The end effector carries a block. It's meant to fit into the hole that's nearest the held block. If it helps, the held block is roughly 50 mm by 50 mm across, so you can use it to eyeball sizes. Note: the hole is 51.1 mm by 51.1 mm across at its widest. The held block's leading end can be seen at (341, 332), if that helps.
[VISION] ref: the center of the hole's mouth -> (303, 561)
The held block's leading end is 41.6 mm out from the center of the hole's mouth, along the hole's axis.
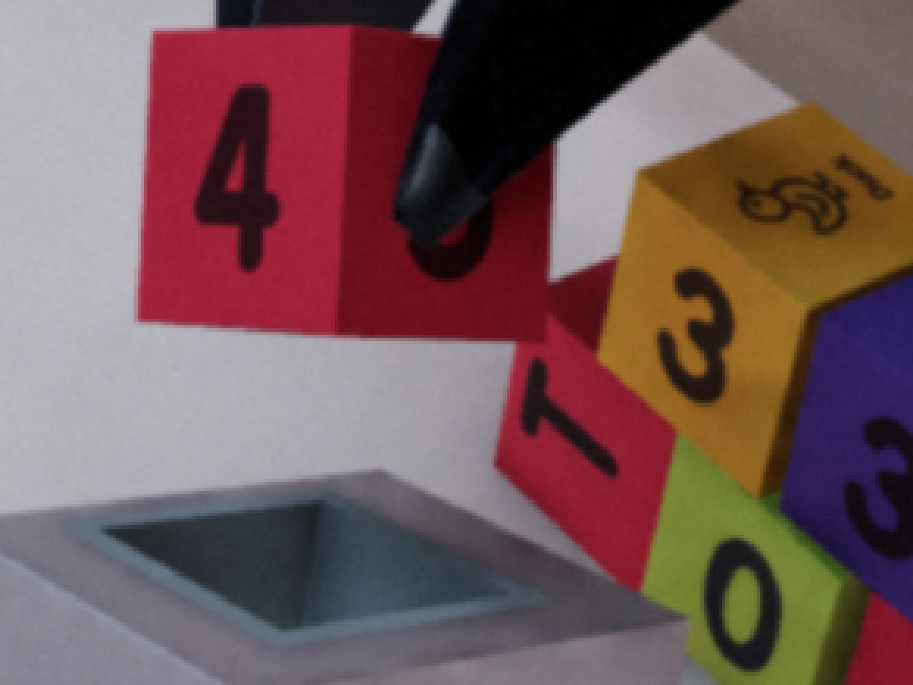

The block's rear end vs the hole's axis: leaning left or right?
Left

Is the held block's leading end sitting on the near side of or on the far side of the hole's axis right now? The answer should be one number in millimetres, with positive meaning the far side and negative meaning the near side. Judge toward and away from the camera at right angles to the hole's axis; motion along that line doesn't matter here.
0

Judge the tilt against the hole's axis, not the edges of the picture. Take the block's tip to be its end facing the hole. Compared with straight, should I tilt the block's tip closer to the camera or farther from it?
Farther from the camera.

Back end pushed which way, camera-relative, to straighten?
Toward the camera.
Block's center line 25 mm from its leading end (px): (348, 186)
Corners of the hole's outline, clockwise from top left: (97, 529), (322, 500), (509, 594), (281, 631)
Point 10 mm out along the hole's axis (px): (311, 506)
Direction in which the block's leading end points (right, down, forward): [-0.05, 1.00, -0.04]
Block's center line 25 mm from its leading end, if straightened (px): (362, 190)
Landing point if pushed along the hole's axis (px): (307, 562)
